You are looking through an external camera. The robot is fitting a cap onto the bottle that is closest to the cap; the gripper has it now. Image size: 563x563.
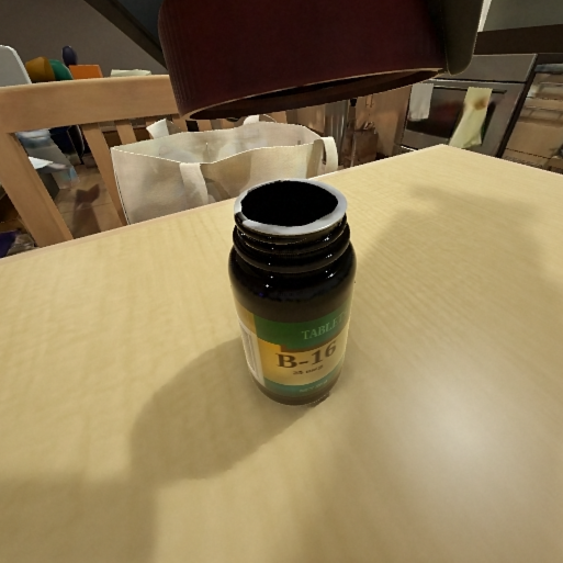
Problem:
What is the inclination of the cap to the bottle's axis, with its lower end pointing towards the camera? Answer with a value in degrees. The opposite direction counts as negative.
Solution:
11.7
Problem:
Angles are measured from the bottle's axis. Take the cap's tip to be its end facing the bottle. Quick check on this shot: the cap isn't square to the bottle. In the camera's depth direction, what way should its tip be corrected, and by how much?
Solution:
Away from the camera, 11.7°
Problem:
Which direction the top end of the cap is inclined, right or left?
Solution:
It is inclined to the left.
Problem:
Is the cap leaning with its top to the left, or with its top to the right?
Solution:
Top to the left
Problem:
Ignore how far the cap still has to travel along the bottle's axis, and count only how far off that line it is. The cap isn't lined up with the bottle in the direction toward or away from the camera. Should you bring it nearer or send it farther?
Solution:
Farther
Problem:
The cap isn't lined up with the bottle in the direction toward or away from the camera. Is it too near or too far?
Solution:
Too near
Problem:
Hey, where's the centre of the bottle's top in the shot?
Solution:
[290, 200]
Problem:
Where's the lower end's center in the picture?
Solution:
[308, 100]
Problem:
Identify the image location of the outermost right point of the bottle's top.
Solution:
[347, 199]
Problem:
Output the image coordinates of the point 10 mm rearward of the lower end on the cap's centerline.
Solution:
[299, 31]
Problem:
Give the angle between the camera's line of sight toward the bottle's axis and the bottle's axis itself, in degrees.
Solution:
61.6
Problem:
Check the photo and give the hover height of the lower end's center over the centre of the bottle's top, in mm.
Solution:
32.7
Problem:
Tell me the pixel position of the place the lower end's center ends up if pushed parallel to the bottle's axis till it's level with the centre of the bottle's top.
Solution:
[307, 251]
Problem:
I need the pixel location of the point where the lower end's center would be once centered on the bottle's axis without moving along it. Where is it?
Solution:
[286, 87]
